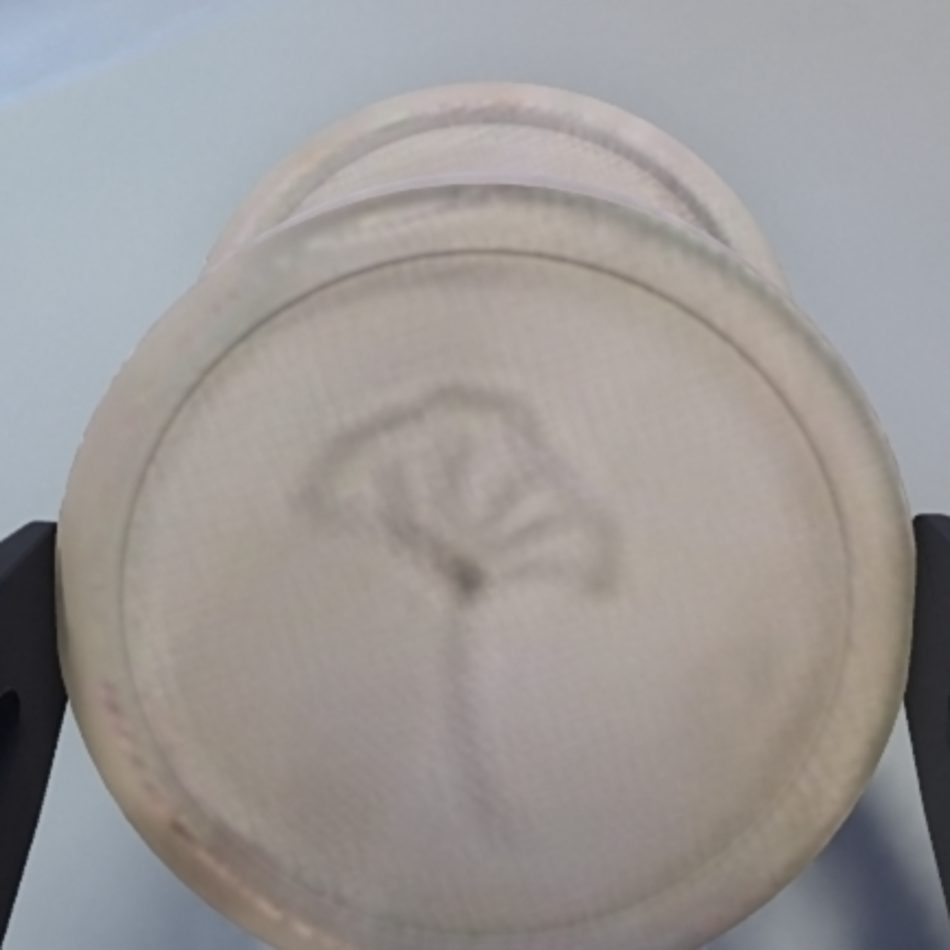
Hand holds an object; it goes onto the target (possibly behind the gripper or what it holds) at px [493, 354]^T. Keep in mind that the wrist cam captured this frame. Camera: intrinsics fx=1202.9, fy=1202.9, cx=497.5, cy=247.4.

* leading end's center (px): (485, 574)
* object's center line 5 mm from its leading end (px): (485, 597)
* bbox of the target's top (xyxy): [177, 78, 807, 689]
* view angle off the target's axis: 17°
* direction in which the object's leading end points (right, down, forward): [0.01, -0.15, 0.99]
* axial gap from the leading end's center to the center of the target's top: 23.9 mm
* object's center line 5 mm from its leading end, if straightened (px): (486, 568)
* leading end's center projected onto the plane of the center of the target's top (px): (485, 598)
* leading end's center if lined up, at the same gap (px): (495, 290)

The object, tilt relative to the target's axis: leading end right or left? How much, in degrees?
1° right

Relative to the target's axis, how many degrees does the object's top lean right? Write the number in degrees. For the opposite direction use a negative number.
-1

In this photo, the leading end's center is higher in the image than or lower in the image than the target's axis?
lower

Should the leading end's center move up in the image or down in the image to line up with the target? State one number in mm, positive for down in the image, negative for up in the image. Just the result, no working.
-29.4

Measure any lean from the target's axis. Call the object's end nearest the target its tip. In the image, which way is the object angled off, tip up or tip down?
Tip up
